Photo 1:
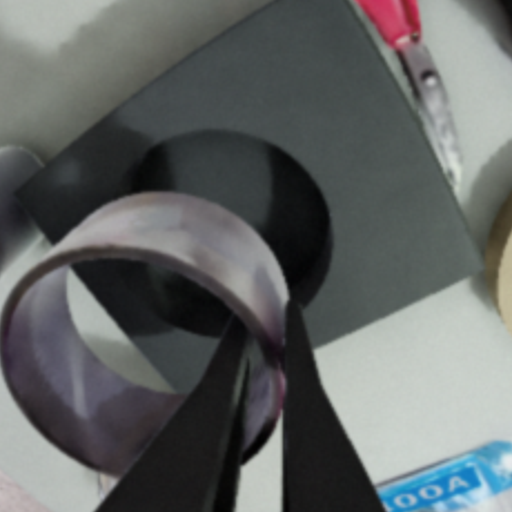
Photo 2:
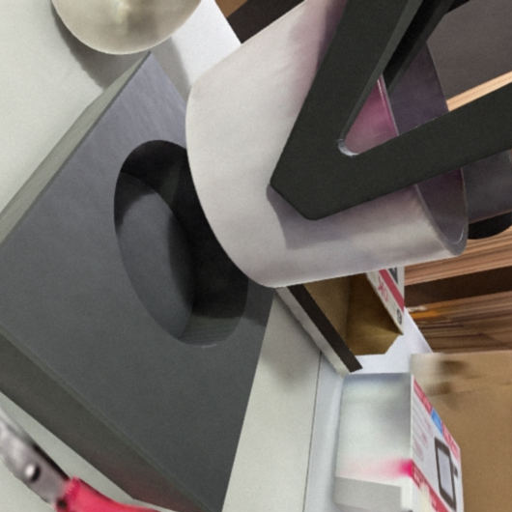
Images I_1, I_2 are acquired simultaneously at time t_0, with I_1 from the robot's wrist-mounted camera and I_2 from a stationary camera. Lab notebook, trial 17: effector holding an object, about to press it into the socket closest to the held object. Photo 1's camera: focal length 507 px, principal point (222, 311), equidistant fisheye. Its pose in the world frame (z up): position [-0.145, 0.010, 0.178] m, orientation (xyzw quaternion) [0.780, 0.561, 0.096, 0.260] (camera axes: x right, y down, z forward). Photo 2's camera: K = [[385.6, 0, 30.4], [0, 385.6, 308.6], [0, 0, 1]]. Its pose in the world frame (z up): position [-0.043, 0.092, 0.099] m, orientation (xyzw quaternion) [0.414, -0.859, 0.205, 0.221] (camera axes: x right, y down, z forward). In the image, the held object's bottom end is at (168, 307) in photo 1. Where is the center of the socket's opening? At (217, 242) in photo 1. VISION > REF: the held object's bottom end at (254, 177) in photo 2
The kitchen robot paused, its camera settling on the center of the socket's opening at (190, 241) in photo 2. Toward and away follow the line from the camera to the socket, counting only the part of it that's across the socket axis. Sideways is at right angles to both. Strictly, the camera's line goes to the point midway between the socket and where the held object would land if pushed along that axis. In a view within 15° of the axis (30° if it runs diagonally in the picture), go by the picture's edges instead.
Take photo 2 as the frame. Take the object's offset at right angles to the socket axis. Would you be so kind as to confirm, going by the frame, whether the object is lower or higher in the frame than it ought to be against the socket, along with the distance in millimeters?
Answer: Higher, 13.2 mm
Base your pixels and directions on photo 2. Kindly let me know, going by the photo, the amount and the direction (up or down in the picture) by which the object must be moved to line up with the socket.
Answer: Down, 13.2 mm
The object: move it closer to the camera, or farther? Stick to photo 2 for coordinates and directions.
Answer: Closer
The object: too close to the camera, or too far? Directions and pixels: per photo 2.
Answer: Too far
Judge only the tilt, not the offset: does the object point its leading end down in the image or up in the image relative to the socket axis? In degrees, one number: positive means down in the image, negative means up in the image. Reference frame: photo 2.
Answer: -2
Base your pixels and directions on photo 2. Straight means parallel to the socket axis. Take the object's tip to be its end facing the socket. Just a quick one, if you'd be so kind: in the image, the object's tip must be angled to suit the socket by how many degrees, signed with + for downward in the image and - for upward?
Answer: +2°
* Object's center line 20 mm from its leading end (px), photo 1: (153, 339)
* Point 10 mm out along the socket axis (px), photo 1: (212, 254)
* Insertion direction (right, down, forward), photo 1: [0.14, -0.51, 0.85]
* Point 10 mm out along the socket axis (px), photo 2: (215, 232)
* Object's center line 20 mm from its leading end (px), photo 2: (320, 149)
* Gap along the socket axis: 22.3 mm
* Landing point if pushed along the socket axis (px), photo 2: (197, 202)
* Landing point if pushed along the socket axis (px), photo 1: (182, 276)
